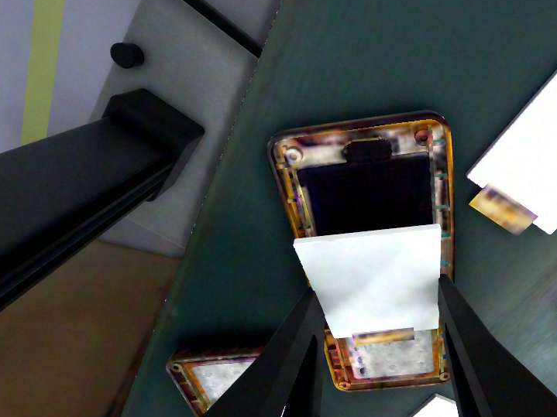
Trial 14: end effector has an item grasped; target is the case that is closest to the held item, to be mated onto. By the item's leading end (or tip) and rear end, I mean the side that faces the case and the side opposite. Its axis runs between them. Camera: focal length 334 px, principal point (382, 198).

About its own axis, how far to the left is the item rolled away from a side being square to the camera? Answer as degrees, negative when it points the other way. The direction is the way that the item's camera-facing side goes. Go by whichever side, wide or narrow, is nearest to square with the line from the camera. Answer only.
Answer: +5

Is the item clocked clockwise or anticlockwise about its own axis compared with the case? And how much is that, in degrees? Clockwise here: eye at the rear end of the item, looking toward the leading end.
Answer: 1° clockwise

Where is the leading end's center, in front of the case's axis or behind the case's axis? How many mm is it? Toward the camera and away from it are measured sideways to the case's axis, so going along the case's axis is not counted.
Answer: 7.1 mm in front

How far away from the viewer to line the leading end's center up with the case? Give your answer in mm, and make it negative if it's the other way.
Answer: +7.1

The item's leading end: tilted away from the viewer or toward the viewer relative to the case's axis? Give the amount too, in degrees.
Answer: 15° toward

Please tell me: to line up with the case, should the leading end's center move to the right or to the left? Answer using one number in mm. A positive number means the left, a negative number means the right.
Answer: -1.3
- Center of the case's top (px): (381, 286)
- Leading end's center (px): (377, 287)
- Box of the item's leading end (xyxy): [293, 222, 439, 332]
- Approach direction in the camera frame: [-0.02, -0.46, 0.89]
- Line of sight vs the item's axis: 57°
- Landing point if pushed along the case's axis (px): (377, 271)
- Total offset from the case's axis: 7.3 mm
